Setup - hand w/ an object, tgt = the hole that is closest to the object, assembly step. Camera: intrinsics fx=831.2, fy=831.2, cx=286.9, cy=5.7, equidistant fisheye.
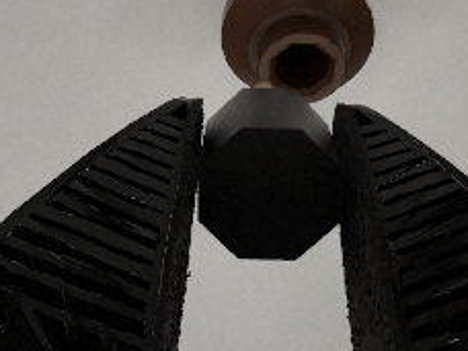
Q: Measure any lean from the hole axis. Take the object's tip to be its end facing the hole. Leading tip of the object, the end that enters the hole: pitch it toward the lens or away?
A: Toward the lens
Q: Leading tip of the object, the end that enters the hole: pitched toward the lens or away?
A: Away
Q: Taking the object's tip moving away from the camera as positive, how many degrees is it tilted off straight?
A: 24°
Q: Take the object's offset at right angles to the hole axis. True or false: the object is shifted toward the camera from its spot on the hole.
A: True
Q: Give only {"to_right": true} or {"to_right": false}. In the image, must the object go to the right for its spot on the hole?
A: {"to_right": true}
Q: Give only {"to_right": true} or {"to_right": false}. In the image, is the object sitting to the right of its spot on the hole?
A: {"to_right": false}
